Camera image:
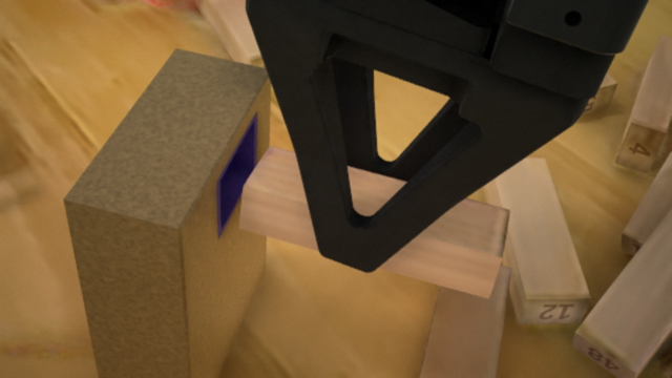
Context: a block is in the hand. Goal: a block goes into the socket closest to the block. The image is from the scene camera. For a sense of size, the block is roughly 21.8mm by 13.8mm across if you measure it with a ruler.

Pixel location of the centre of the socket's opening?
(238, 174)
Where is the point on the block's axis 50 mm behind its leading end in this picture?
(438, 236)
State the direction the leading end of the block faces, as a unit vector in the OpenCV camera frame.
[-0.96, -0.26, 0.13]
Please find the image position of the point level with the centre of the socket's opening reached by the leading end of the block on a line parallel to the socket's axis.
(237, 181)
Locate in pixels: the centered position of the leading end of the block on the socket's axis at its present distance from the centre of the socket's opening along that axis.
(255, 178)
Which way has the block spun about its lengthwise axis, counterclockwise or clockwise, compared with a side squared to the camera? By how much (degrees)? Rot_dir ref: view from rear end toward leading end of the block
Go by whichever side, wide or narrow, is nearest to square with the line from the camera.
counterclockwise, 36°
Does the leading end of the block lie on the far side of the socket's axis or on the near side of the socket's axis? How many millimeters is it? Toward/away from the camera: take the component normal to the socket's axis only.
far side, 0.7 mm
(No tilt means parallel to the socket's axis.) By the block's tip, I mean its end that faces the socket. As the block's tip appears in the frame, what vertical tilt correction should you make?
Tip tilted down
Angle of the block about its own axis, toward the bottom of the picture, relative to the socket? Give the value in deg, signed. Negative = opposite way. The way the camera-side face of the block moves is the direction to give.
-9
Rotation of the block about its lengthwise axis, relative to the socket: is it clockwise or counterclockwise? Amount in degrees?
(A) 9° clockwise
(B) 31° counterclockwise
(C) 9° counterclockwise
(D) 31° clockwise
A
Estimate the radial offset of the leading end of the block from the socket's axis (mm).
2.0 mm
